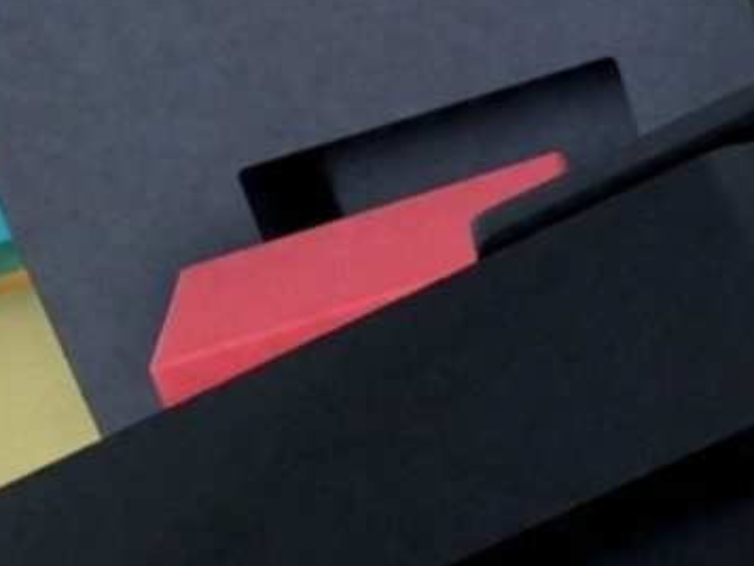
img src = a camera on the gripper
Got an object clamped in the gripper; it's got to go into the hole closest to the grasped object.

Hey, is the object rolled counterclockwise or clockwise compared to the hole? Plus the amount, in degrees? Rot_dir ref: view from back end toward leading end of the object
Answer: Clockwise, 0.4°
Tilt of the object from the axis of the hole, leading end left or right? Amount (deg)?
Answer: Left, 1.4°
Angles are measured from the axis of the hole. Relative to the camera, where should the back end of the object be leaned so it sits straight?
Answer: Away from the camera
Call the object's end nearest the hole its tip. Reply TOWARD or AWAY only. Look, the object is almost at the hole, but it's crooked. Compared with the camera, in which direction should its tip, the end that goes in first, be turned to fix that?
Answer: TOWARD
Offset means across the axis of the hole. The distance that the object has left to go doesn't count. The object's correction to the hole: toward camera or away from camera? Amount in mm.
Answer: Toward camera, 5.1 mm.
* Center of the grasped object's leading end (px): [400, 298]
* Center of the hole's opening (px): [454, 202]
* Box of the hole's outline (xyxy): [235, 54, 671, 342]
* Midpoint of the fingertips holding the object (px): [432, 412]
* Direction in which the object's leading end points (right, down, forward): [-0.05, -0.28, 0.96]
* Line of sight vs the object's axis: 21.3°
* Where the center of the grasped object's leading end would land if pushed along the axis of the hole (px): [404, 255]
